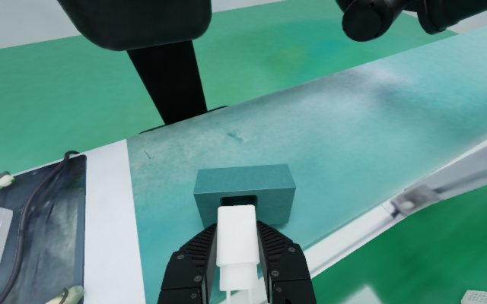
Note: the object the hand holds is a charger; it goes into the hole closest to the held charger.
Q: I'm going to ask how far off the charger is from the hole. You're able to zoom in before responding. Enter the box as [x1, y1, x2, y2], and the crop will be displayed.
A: [140, 124, 320, 304]
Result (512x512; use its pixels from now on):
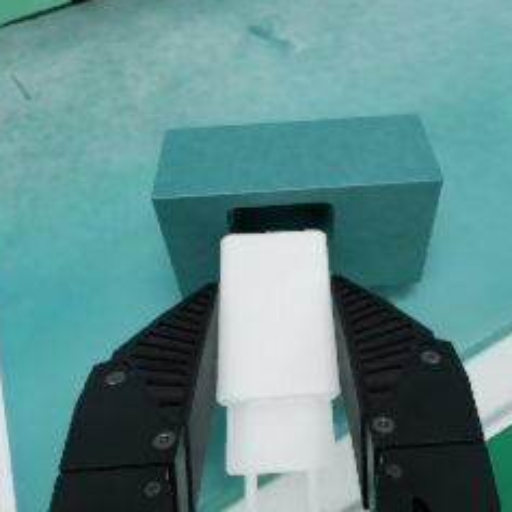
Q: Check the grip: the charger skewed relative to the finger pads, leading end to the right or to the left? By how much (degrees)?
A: 0°
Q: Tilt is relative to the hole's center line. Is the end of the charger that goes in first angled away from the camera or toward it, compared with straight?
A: toward
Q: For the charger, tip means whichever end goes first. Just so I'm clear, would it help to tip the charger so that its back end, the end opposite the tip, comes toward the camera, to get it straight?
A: Yes
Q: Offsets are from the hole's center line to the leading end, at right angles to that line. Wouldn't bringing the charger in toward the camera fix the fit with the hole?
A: Yes
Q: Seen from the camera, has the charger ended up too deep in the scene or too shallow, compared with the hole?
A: Too deep
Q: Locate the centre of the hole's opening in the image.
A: x=281, y=227
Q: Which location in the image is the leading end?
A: x=273, y=241
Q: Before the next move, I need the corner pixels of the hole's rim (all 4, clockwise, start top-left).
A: x=224, y=208, x=334, y=201, x=333, y=244, x=232, y=251
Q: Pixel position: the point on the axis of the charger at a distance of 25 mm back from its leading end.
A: x=276, y=311
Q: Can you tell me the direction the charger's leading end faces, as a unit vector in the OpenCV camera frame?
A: [-0.06, -0.81, 0.58]
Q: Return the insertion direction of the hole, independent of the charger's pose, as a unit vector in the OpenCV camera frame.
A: [-0.06, -0.59, 0.80]
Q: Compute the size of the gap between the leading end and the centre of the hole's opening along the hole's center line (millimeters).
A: 4.3
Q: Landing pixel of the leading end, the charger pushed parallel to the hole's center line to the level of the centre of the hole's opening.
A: x=273, y=232
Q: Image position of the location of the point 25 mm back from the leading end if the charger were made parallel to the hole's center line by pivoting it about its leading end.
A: x=275, y=303
